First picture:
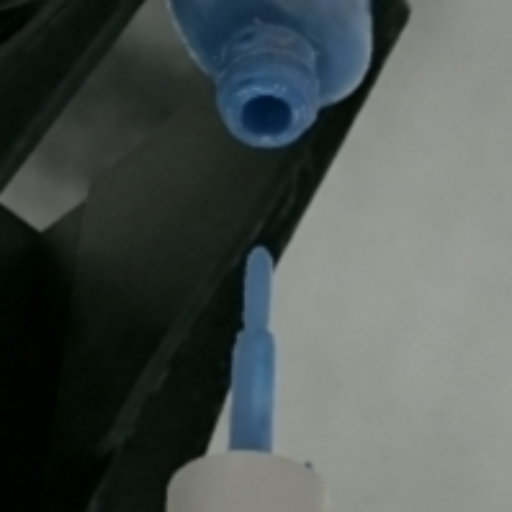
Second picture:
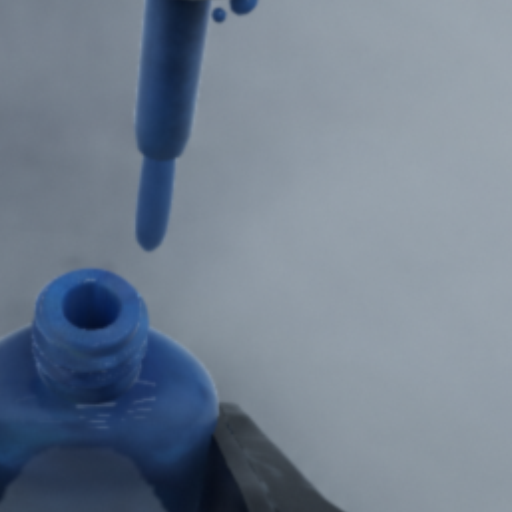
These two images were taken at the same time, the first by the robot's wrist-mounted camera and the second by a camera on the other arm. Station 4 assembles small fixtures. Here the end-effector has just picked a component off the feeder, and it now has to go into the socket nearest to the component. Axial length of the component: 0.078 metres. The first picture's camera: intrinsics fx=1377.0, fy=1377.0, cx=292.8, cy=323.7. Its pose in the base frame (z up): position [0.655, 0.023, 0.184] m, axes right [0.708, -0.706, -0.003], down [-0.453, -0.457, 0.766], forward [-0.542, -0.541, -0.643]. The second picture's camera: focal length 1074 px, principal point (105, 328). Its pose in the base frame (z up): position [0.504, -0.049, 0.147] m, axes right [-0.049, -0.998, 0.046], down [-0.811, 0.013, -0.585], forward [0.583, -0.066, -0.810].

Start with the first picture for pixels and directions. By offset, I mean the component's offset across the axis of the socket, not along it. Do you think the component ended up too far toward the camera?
No
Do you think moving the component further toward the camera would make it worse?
No
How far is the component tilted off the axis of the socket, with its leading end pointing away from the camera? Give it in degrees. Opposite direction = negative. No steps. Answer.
-1
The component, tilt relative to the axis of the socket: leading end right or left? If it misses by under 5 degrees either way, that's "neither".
neither
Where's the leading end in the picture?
(260, 250)
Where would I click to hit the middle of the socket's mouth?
(266, 116)
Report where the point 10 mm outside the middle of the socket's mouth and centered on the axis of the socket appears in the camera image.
(265, 172)
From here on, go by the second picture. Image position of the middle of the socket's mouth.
(91, 305)
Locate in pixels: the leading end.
(148, 246)
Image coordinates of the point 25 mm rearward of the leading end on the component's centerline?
(174, 31)
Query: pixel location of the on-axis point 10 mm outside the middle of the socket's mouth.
(94, 244)
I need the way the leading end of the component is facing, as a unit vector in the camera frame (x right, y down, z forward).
[-0.04, 0.57, 0.82]
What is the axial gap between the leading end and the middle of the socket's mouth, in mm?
16.1 mm
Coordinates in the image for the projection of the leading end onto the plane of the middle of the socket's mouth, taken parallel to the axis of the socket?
(136, 345)
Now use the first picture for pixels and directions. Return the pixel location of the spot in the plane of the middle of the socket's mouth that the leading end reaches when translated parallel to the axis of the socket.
(262, 157)
